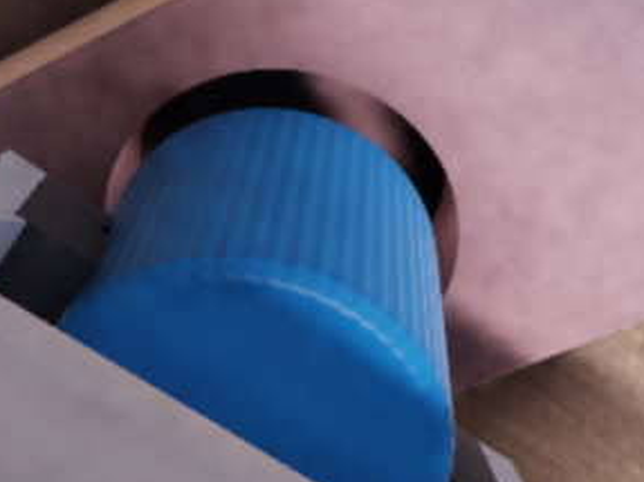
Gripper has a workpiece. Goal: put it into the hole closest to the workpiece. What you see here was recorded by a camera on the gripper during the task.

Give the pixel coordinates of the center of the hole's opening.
[279, 235]
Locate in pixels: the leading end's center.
[272, 256]
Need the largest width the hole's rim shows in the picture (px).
356 px
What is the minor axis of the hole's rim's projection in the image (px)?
311 px
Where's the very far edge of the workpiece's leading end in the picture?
[249, 385]
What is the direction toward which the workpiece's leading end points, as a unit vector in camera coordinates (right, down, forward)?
[0.07, -0.33, 0.94]
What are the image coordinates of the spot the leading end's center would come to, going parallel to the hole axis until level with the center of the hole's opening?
[273, 247]
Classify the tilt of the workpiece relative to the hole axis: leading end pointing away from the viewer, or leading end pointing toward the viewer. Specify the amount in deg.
Toward, 0.4°
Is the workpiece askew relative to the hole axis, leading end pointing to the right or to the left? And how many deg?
Right, 0.3°
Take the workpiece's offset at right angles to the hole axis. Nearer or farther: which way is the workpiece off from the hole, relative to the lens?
Farther
